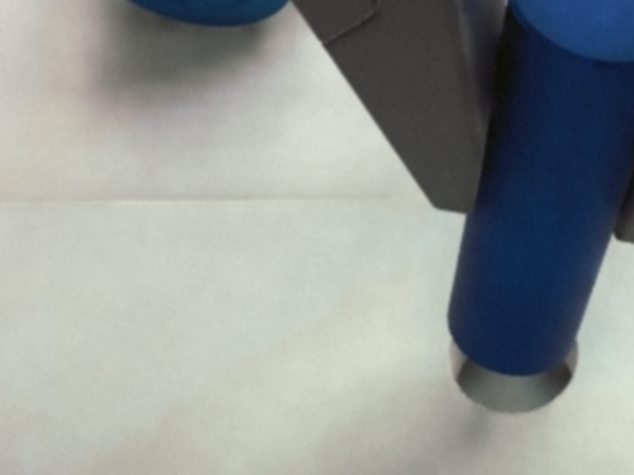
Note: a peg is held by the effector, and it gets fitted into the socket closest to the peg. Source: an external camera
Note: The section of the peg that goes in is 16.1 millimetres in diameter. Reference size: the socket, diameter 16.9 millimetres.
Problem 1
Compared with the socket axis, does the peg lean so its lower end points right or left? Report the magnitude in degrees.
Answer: 10.0° left
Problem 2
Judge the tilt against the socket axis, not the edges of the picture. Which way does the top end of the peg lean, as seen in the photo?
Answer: Right
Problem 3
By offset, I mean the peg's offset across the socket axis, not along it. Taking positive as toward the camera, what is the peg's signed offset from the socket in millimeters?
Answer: +1.8 mm
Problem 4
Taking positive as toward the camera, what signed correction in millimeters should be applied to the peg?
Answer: -1.8 mm
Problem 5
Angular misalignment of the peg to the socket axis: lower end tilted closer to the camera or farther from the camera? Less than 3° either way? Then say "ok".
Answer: closer
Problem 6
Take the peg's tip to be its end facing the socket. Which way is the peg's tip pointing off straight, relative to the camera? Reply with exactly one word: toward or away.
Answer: toward
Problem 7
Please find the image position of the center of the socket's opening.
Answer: (513, 352)
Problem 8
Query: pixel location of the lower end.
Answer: (511, 325)
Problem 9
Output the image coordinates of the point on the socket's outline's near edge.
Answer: (515, 413)
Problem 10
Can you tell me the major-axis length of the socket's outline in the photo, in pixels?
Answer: 128
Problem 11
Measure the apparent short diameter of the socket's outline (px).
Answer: 116
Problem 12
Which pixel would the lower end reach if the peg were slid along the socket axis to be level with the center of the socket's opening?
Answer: (513, 365)
